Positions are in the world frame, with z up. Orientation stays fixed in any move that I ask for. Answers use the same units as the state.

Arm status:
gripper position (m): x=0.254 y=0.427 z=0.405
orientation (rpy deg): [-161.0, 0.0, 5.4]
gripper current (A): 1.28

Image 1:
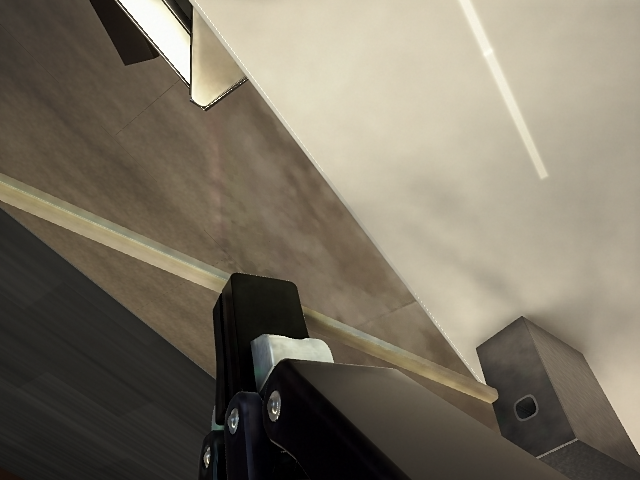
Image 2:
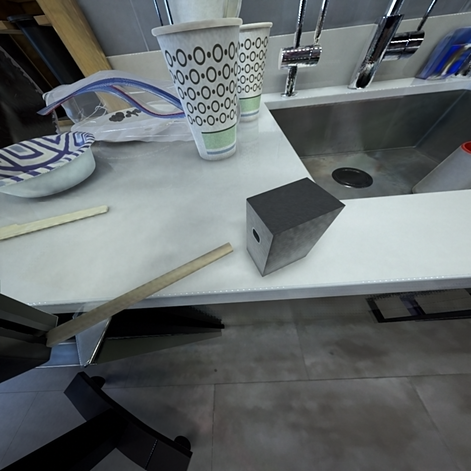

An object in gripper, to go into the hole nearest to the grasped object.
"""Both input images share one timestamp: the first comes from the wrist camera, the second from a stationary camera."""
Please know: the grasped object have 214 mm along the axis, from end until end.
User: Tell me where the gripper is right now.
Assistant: x=0.254 y=0.427 z=0.405

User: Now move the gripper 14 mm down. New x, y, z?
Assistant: x=0.254 y=0.427 z=0.391
